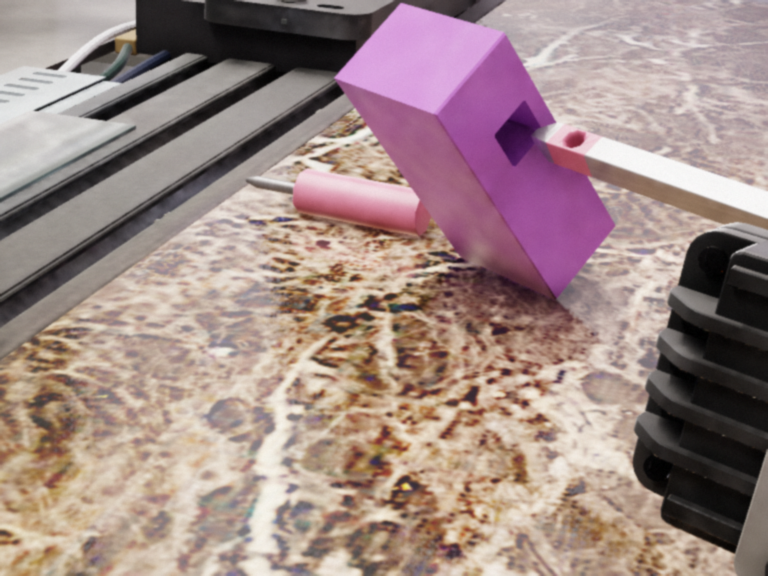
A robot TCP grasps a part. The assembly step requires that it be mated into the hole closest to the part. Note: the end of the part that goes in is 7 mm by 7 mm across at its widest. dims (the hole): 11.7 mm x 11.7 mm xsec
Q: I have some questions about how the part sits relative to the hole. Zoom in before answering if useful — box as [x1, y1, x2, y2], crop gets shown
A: [510, 50, 670, 210]
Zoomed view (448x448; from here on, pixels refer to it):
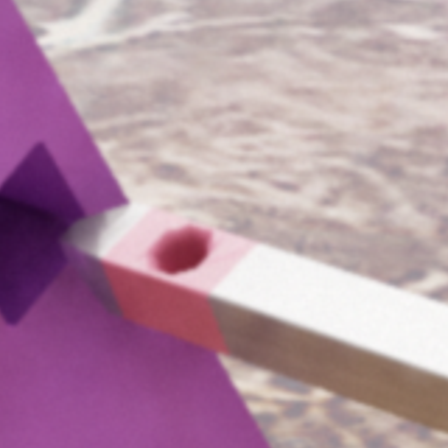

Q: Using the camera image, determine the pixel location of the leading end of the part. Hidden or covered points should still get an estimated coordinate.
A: (71, 239)

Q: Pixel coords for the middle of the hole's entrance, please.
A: (26, 235)

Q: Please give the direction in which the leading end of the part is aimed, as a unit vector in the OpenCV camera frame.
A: [-0.64, -0.32, 0.70]

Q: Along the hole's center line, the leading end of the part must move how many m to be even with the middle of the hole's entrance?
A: 0.0004 m

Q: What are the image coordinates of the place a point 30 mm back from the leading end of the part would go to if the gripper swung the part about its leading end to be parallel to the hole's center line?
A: (336, 332)

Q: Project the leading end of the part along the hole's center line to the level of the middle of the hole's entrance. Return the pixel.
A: (68, 238)

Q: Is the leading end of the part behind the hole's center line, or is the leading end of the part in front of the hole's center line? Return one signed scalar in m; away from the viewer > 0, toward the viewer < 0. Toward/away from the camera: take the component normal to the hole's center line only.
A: 0.0051

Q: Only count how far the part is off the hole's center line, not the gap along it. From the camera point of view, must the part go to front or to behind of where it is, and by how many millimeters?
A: To front, 5.1 mm

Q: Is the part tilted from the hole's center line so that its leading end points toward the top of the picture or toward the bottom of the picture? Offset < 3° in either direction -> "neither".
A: neither

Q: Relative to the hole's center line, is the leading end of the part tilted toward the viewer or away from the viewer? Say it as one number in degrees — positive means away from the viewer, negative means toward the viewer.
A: 0

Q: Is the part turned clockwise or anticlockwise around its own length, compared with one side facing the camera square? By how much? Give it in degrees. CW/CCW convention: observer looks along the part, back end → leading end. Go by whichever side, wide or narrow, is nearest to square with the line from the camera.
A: clockwise, 36°

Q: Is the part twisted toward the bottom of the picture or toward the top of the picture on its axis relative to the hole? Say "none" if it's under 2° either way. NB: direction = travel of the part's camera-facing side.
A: up
